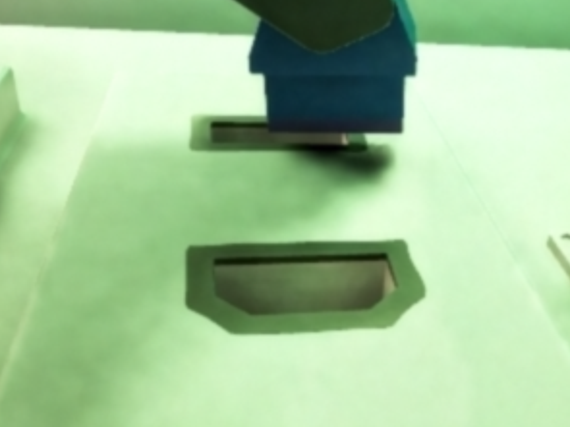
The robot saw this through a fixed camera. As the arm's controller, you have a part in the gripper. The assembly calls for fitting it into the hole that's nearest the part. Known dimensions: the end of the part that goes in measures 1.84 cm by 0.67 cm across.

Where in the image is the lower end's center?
(337, 120)

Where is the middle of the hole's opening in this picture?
(279, 132)

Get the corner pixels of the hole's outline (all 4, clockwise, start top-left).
(210, 121), (343, 123), (350, 144), (208, 143)

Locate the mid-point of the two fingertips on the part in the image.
(351, 12)

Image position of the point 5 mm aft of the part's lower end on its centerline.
(336, 88)

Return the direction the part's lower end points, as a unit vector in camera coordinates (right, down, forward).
[-0.04, 0.75, 0.66]

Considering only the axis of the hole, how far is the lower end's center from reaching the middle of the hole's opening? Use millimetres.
3.6 mm

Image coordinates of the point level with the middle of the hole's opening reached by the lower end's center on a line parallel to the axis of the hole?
(336, 143)

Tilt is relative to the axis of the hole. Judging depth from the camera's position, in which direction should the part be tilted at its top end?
Away from the camera's position

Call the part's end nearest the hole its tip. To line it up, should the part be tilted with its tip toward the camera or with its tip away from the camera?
Tilt it 9.6° with its tip toward the camera.

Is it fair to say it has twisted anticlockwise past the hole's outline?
No

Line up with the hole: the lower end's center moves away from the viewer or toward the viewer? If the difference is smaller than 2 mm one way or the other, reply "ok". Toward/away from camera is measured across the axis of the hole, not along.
Away

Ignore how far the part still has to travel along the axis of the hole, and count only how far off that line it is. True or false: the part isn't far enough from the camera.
True

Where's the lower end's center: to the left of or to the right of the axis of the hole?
Right

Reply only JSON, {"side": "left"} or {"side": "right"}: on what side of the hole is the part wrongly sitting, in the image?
{"side": "right"}

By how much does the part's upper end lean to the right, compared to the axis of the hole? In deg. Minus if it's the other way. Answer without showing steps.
-5.0

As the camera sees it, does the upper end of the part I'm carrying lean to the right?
No
